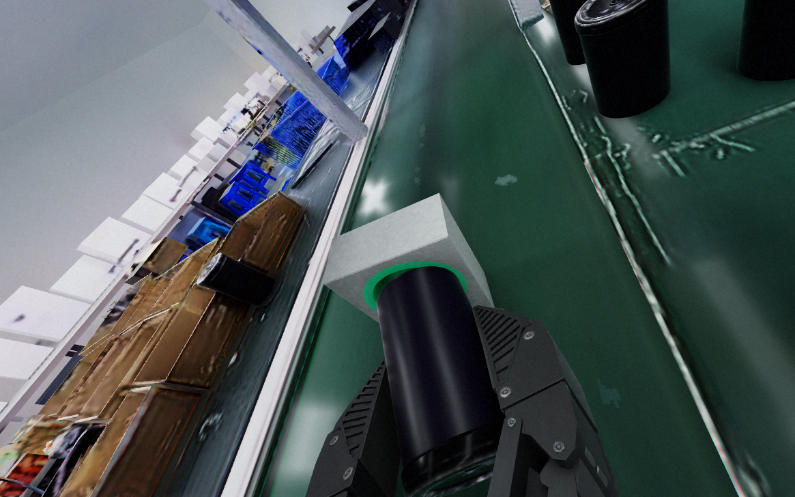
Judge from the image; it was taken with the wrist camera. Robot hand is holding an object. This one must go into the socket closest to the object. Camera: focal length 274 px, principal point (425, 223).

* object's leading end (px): (419, 296)
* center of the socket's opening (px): (415, 293)
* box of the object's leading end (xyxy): [376, 265, 459, 321]
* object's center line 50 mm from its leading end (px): (441, 365)
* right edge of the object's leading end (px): (459, 285)
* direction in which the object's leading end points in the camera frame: [-0.27, -0.61, 0.75]
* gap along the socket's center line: 7 mm
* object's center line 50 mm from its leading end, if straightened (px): (426, 371)
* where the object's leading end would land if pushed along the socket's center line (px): (418, 286)
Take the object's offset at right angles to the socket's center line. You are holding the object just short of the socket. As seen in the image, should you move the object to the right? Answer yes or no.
No
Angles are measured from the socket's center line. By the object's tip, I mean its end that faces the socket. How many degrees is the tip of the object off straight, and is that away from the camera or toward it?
5°, away from the camera
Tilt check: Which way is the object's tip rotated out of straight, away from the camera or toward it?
The tip is rotated 5° away from the camera.
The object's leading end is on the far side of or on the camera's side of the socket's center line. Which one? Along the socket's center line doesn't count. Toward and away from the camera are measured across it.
camera's side
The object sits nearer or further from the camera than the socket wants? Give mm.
Nearer, 8 mm.
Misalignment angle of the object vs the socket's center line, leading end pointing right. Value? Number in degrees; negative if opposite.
-10
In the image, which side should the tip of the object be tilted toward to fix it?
Right
